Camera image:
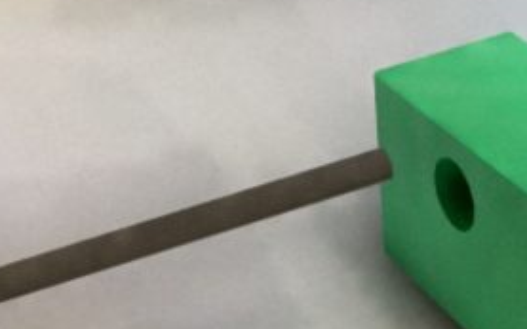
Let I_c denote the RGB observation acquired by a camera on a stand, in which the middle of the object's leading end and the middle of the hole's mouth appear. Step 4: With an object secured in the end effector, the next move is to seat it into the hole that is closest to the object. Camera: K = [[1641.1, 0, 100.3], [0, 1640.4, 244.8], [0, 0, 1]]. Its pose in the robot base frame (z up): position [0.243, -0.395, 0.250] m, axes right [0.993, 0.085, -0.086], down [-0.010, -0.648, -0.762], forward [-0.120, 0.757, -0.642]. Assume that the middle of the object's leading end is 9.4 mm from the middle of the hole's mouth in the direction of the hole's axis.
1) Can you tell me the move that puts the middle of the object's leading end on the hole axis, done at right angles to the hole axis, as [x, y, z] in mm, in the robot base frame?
[0.7, -1.4, -7.4]
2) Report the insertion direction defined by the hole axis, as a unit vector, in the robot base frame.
[0.90, 0.43, 0.00]
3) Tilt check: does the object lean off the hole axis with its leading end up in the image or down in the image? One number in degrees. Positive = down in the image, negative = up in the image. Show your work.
Leading end at [385, 163]
30 mm back along its center line: [163, 233]
If it were straight, that would be at [168, 231]
The difference has a component of 0.1 px down in the image
At about 8.06 px/mm, that's 0.1 / 8.06 = 0.0 mm
Its back end leans asin(0.0 / 30) = 0° that way
Answer: 0
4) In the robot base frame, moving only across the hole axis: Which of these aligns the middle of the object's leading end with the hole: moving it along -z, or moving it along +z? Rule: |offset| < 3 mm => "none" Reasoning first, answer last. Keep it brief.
Move down in the image ≈ 6.5 mm, along [0.29, -0.61, -0.74]
Move farther from the camera ≈ 3.8 mm, along [-0.32, 0.67, -0.67]
z: 6.5 × -0.74 + 3.8 × -0.67 = -7.4 mm
Answer: -z
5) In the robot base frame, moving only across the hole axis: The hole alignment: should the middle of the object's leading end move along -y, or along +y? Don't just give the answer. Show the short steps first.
Move down in the image ≈ 6.5 mm, along [0.29, -0.61, -0.74]
Move farther from the camera ≈ 3.8 mm, along [-0.32, 0.67, -0.67]
y: 6.5 × -0.61 + 3.8 × 0.67 = -1.4 mm
Answer: -y
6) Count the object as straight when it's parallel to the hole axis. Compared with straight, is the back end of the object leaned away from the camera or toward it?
Away from the camera
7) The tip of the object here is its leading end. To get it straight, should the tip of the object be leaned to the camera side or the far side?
Lean it 6° to the far side.
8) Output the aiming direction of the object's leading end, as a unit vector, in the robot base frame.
[0.93, 0.37, 0.07]
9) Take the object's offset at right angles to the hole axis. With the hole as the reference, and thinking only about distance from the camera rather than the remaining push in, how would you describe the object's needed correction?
Further from the camera
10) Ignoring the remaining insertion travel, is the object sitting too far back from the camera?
No.
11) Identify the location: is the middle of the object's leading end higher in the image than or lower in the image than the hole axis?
Higher
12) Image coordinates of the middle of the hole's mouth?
[454, 194]
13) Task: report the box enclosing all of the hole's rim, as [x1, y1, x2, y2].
[434, 157, 474, 231]
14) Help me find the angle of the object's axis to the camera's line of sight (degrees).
73
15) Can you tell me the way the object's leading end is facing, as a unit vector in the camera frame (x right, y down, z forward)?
[0.95, -0.30, 0.12]
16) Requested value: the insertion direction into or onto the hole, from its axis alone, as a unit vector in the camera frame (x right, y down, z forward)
[0.93, -0.29, 0.22]
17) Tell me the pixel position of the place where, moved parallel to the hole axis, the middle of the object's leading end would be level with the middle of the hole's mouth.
[451, 143]
